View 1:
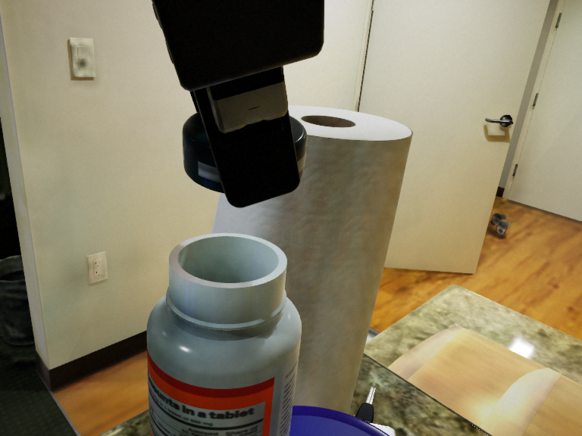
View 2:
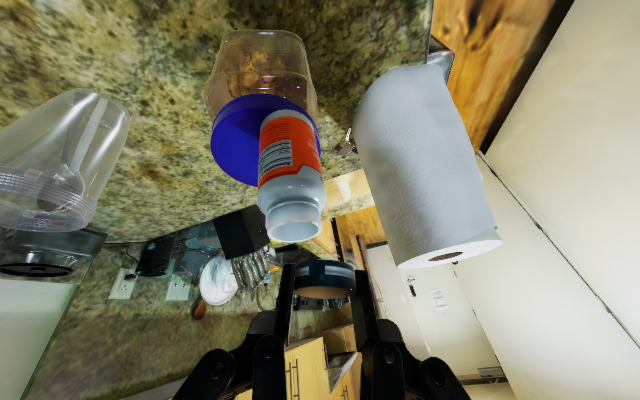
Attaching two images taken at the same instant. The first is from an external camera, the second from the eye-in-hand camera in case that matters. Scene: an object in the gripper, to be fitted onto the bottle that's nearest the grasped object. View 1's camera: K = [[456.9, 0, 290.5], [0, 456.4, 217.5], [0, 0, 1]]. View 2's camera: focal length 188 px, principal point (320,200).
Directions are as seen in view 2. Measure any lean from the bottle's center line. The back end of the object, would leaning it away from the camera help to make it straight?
Yes

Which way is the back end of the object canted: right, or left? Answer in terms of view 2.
It's canted left.

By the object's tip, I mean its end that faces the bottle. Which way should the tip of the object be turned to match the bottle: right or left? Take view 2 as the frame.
Left

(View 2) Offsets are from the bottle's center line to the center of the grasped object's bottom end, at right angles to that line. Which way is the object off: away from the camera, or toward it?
away

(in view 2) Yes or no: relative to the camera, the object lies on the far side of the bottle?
Yes

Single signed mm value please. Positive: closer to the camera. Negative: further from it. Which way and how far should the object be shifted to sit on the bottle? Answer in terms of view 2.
9.2

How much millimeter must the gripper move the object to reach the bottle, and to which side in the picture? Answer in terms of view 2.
15.8 mm to the left

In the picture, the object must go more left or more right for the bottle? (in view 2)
More left

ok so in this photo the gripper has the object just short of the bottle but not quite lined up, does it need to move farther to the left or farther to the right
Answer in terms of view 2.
farther to the left
